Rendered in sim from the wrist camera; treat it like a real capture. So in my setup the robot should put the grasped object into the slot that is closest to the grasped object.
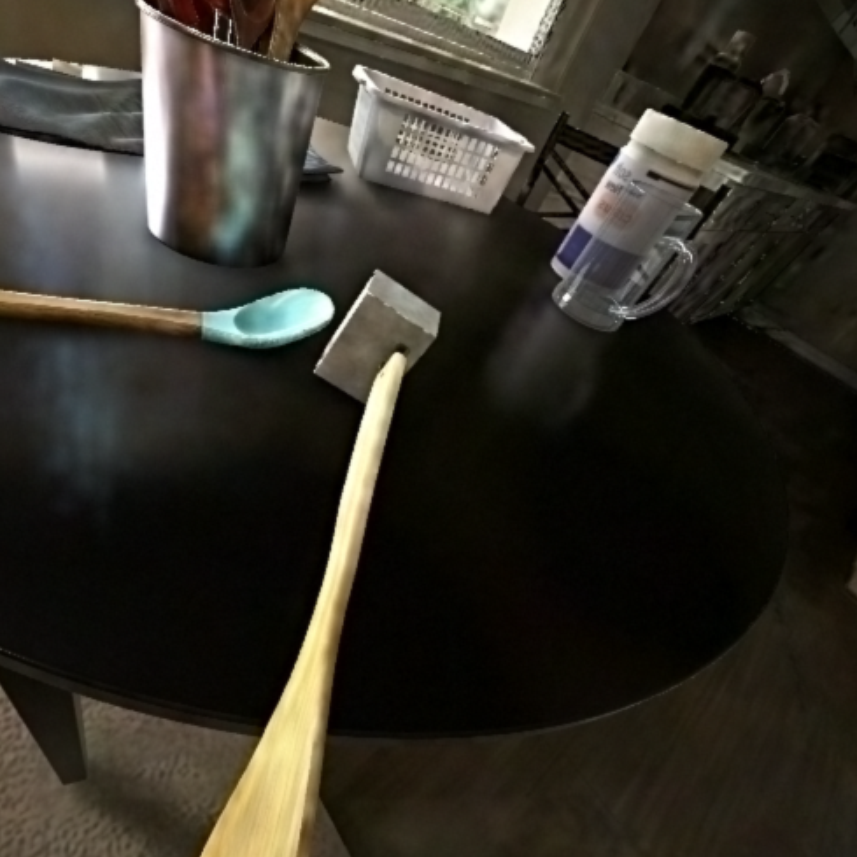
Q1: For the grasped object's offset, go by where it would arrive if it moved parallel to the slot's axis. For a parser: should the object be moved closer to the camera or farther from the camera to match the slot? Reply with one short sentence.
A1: It should be moved farther from the camera.
